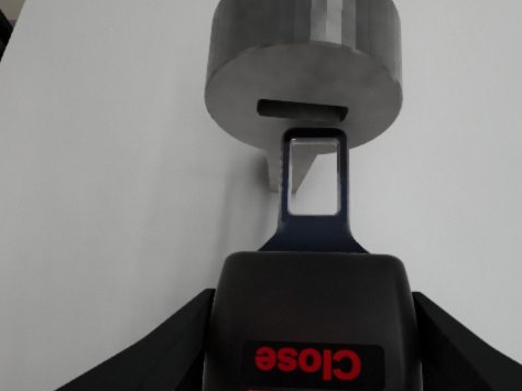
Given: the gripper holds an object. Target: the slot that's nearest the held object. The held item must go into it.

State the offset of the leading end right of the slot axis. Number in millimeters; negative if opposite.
+4.0
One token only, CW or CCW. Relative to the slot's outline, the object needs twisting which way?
CW
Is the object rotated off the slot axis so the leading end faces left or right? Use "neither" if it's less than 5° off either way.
neither
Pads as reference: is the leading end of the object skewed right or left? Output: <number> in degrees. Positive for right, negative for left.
+1
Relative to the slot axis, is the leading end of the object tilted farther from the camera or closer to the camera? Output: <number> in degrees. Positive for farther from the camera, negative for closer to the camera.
+3
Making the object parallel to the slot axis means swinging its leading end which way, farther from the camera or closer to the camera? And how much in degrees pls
3° closer
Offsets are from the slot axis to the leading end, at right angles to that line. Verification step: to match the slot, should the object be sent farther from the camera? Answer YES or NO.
NO
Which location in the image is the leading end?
(315, 128)
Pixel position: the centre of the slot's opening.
(302, 111)
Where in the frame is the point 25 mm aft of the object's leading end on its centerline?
(313, 205)
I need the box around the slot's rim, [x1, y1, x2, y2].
[256, 99, 348, 122]
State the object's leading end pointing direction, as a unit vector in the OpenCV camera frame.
[0.04, -0.95, 0.31]
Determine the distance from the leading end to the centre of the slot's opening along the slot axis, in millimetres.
0.9
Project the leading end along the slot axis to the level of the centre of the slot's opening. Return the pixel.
(315, 125)
